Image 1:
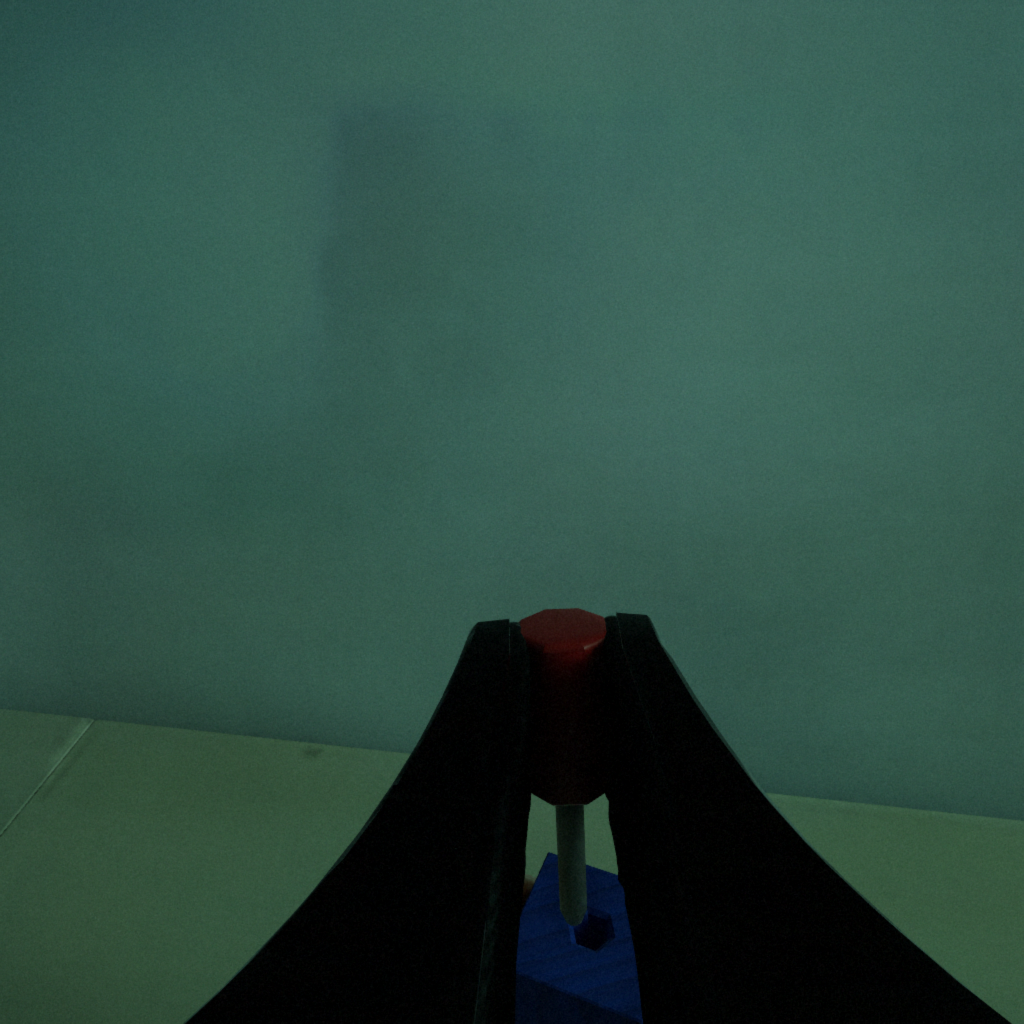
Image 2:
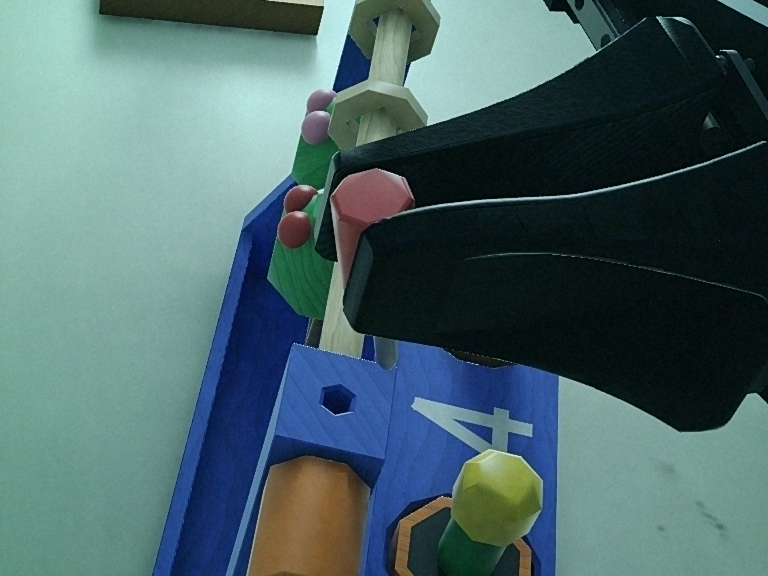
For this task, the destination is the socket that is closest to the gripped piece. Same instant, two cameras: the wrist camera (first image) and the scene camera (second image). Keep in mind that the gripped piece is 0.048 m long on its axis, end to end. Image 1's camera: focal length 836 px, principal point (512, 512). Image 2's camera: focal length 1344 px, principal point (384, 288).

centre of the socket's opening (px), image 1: (591, 928)
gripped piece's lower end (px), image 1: (573, 921)
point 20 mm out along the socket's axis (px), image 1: (587, 853)
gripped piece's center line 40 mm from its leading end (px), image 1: (564, 678)
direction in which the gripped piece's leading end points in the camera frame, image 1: [0.05, 0.96, 0.27]
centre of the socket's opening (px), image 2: (337, 399)
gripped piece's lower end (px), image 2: (387, 366)
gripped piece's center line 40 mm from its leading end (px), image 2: (374, 227)
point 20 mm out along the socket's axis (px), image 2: (359, 335)
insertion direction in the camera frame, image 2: [-0.23, 0.66, 0.71]
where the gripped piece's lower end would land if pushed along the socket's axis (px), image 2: (372, 407)
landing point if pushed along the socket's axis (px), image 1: (577, 969)

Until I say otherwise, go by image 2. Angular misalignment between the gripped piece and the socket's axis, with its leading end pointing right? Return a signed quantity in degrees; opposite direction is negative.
15

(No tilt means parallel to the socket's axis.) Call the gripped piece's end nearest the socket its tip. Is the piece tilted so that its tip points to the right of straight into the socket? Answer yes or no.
yes

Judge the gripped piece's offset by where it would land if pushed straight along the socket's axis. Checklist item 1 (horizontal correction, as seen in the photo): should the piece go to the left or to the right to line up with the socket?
Left

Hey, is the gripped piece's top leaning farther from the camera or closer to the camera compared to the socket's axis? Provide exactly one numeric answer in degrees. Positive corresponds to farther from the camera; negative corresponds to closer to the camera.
-8

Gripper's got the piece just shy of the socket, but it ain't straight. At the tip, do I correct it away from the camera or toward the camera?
Toward
